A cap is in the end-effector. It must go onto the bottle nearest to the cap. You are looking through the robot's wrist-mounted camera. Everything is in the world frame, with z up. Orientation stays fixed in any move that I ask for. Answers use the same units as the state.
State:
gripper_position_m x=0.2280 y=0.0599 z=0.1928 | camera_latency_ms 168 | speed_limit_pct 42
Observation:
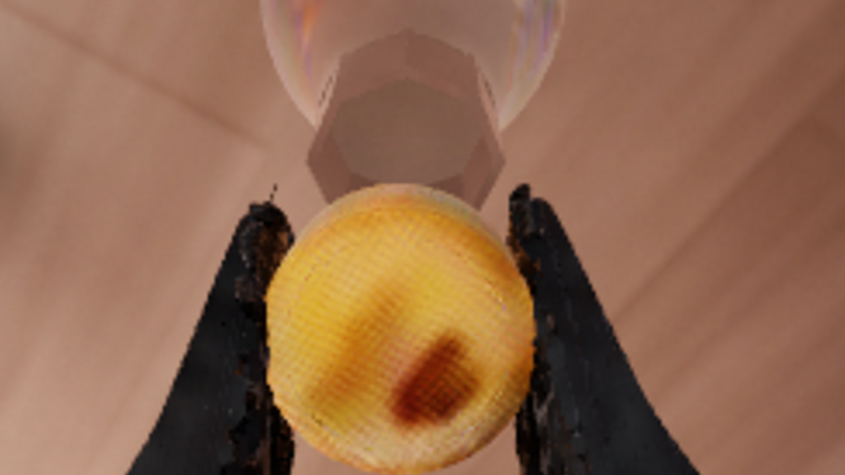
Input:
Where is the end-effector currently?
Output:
x=0.2280 y=0.0599 z=0.1928
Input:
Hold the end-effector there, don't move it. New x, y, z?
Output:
x=0.2280 y=0.0599 z=0.1928
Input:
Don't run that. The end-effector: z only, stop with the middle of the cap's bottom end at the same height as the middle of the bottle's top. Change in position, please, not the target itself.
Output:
x=0.0000 y=0.0000 z=-0.0106
